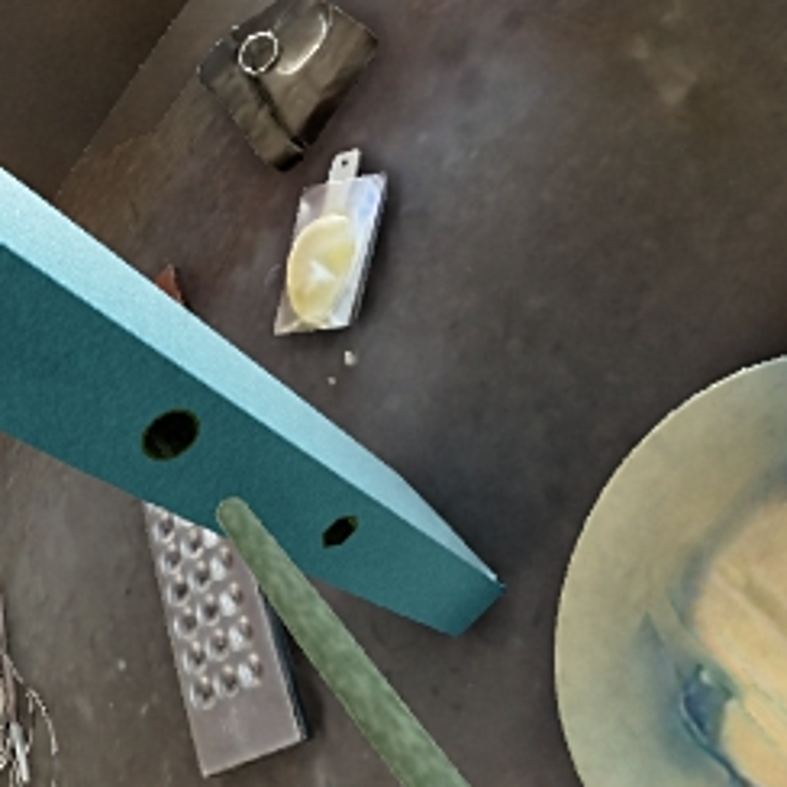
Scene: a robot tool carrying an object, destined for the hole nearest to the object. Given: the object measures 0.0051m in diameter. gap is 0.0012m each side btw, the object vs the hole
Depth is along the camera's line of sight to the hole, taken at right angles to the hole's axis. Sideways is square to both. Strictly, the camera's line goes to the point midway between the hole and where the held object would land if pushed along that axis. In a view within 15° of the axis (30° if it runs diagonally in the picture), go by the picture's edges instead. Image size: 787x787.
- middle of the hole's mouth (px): (170, 435)
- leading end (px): (225, 504)
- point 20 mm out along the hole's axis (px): (240, 535)
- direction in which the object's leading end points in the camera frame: [-0.51, -0.59, 0.63]
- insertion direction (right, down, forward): [-0.49, -0.57, 0.66]
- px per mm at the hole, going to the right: 7.4
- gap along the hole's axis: 13.4 mm
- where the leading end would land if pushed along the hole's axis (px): (180, 440)
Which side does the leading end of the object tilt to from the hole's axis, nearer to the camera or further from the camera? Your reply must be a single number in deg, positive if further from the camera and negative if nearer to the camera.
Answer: -3
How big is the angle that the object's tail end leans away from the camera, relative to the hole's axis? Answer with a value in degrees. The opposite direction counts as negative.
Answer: 3
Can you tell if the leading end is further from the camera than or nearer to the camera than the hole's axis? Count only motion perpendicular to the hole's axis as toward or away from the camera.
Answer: further
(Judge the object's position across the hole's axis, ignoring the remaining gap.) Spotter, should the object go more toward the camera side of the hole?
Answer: Yes
